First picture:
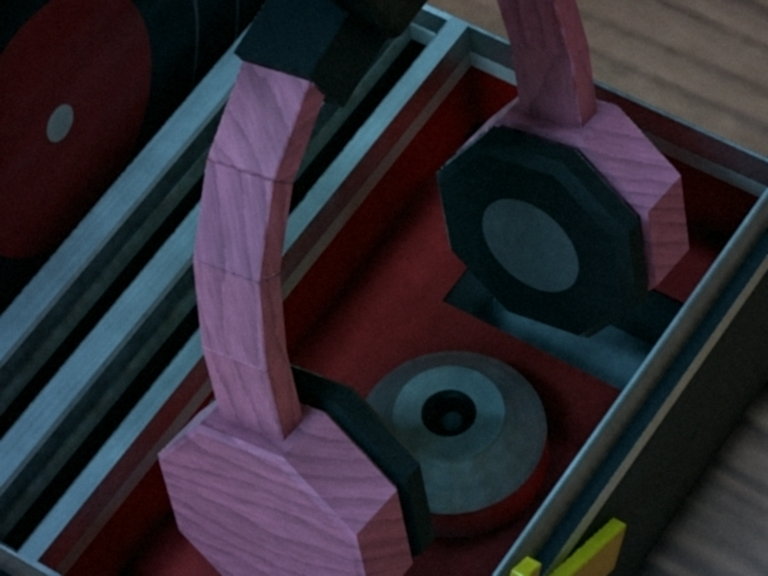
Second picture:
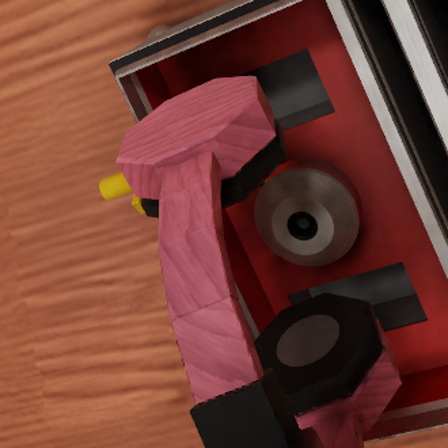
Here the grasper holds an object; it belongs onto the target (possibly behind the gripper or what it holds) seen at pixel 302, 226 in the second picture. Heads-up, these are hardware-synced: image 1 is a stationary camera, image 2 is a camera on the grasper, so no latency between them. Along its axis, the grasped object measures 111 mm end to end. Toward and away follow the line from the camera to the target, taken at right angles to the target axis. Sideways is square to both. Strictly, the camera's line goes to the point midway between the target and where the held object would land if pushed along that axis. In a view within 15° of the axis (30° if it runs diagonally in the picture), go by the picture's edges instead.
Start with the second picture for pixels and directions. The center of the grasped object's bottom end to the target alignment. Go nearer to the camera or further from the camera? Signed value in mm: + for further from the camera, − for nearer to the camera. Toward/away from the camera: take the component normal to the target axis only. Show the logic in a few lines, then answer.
The second picture: leading end at (263, 224), target at (302, 226)
The first picture: leading end at (452, 432), target at (448, 413)
Let g be the gap along the axis, d the offset away from the second picture's camera, and s the offset to the right in the second picture
s ≈ -12.4 mm
In the second picture it looks 4.7 mm out along the axis: 0.47 g + 0.88 d + 0.04 s = 4.7
In the first picture it looks 0.2 mm across the axis (right is positive): 1.0 d - 0.08 s = 0.2
Solving: g = 12.5 mm, d = -0.8 mm
So: +0.8
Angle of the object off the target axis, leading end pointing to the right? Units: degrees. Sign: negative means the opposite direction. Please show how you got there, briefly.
Leading end at (263, 224)
50 mm back along its center line: (269, 319)
If it were straight, that would be at (221, 305)
The difference has a component of 48.8 px to the right
At about 3.68 px/mm, that's 48.8 / 3.68 = 13.3 mm
Its back end leans asin(13.3 / 50) = 15° that way, so its leading end points to the left
So: -15
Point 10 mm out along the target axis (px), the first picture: (445, 385)
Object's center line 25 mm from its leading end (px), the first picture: (433, 334)
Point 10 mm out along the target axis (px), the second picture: (297, 239)
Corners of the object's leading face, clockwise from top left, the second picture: (160, 102), (220, 74), (354, 334), (300, 356)
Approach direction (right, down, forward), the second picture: [0.25, -0.24, 0.94]
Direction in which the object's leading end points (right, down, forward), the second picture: [-0.01, -0.31, 0.95]
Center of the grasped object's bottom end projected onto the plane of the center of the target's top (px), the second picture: (271, 208)
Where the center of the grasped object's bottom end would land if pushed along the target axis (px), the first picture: (456, 466)
